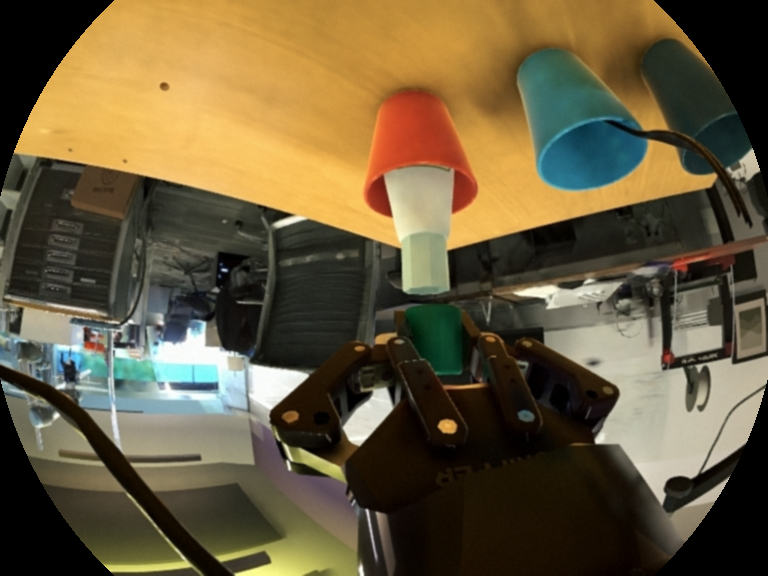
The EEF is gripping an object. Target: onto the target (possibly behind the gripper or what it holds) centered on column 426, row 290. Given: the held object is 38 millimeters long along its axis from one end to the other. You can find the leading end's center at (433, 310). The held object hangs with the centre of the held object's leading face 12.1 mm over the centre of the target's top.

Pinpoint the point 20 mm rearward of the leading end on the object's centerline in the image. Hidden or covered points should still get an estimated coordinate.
(433, 343)
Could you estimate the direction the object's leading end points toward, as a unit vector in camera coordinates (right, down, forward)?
[0.03, -0.95, 0.31]
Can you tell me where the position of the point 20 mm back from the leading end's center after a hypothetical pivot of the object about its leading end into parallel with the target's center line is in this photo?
(434, 343)
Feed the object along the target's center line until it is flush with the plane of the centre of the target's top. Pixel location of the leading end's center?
(432, 290)
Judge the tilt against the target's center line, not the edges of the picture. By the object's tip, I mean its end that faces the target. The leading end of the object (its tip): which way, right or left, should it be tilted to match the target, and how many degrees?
Left, 2°
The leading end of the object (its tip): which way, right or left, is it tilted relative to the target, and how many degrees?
Right, 2°
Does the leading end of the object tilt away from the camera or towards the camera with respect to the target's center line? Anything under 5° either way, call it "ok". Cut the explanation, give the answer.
away
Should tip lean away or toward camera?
toward
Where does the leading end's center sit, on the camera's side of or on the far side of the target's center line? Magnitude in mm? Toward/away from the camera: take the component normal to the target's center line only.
Unclear from this view: somewhere between 10.0 mm to the camera's side and 5.0 mm to the far side. A closer look or another angle would help.
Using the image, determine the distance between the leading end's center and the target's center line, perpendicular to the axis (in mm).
3.5
